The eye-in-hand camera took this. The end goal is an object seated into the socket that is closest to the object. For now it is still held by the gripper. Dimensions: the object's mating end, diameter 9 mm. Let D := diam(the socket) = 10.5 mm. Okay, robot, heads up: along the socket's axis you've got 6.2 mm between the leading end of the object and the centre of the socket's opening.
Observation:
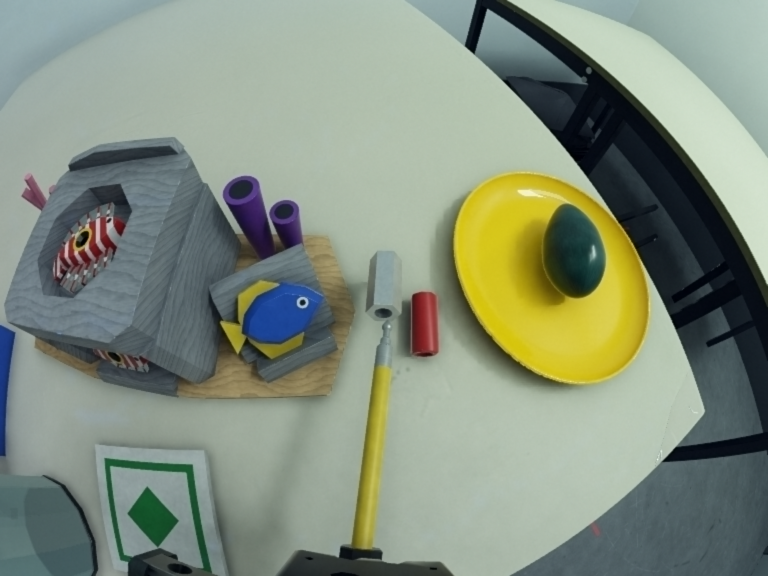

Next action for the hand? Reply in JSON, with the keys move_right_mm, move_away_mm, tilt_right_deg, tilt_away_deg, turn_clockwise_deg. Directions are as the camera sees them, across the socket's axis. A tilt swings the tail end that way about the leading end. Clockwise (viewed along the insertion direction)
{"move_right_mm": -2.9, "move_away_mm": 2.5, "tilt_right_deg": 3, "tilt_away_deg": 1, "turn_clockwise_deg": 0}
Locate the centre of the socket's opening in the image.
[383, 313]
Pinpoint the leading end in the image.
[388, 320]
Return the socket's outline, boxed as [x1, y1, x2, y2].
[374, 308, 392, 318]
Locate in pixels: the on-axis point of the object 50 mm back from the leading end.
[378, 405]
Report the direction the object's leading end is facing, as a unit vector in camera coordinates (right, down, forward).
[0.10, -0.78, 0.61]
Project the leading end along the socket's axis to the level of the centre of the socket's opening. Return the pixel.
[388, 311]
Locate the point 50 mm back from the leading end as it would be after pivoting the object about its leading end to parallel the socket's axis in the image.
[384, 406]
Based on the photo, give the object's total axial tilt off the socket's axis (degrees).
3.6 degrees
